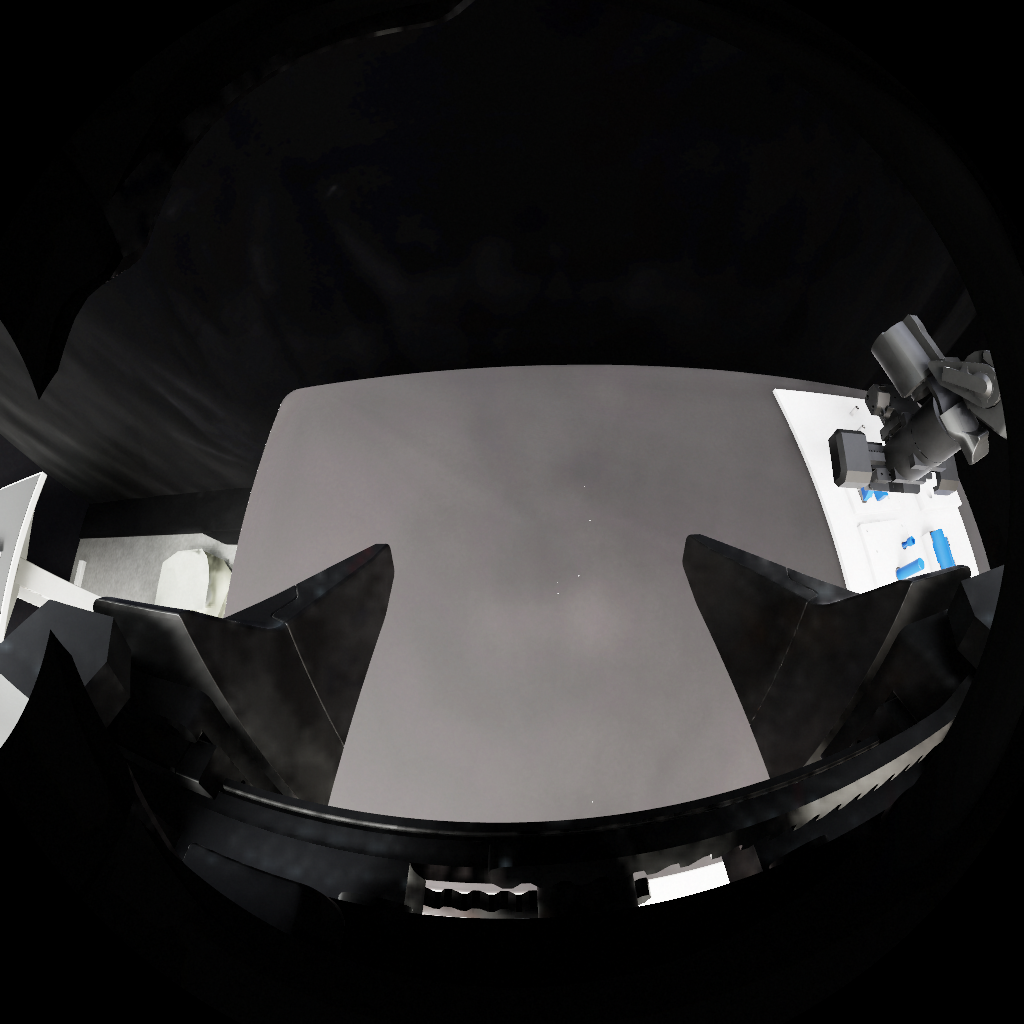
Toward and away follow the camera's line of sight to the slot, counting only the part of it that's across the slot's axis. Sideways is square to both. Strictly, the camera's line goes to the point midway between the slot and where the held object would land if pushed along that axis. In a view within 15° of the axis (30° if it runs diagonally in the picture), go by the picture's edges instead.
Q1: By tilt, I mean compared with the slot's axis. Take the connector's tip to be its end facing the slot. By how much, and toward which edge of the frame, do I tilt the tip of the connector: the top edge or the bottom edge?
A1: 10° toward the top edge
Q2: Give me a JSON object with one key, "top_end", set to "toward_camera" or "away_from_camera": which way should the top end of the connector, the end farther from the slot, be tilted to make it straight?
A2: {"top_end": "away_from_camera"}
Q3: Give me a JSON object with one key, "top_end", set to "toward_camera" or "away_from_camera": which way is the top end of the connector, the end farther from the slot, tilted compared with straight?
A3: {"top_end": "toward_camera"}
